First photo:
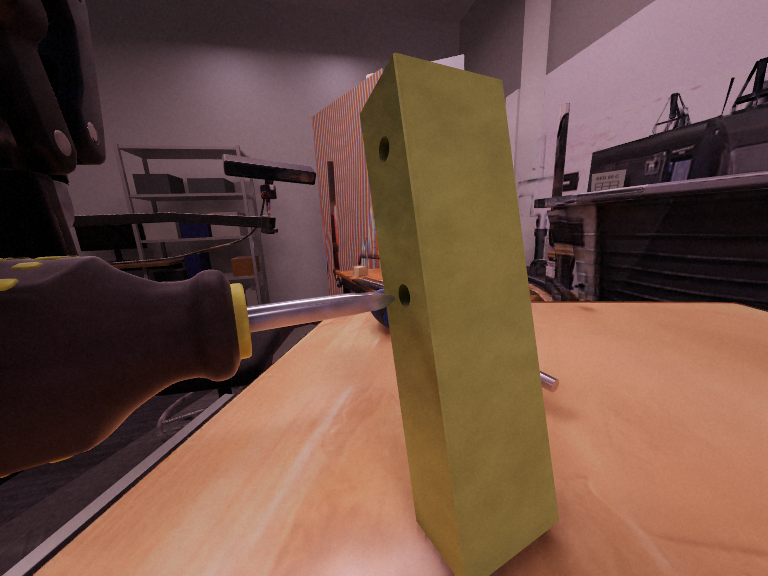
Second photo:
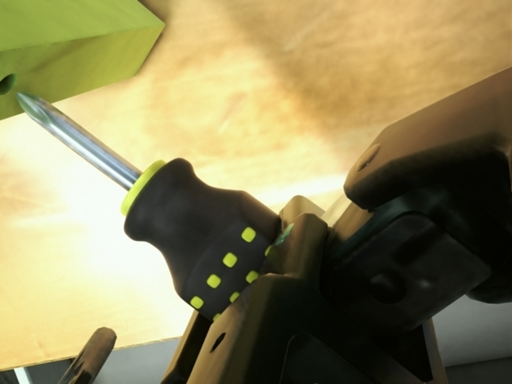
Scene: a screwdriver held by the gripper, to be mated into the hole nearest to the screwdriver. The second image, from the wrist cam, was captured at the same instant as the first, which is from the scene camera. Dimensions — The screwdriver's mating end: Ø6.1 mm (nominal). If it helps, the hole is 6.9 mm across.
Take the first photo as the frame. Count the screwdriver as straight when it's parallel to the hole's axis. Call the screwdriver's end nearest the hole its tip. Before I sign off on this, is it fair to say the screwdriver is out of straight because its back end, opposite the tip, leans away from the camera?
No
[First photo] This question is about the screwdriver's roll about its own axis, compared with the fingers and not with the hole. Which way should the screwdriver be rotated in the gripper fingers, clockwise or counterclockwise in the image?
Clockwise
